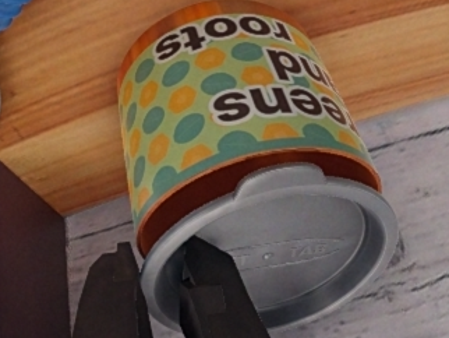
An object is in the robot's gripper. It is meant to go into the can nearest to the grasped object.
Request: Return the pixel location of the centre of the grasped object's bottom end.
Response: (267, 255)

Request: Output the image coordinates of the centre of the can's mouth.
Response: (262, 228)

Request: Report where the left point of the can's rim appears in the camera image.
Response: (146, 259)

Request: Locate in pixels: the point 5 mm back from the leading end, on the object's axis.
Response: (272, 271)

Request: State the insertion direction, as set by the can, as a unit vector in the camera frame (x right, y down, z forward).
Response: [-0.15, -0.86, 0.49]

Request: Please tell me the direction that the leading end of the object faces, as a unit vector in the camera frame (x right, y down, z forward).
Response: [-0.14, -0.76, 0.63]

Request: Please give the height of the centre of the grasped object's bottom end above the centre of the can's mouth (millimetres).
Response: 5.7 mm

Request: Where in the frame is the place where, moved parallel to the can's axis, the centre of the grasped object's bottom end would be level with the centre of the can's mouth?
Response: (262, 235)

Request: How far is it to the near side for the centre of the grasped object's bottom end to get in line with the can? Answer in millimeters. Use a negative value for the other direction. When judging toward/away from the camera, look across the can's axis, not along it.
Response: 3.8

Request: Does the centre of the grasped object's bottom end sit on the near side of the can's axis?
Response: no

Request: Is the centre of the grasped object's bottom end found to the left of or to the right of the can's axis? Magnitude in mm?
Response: left, 0.5 mm

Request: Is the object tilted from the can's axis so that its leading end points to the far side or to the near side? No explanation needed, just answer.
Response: far side
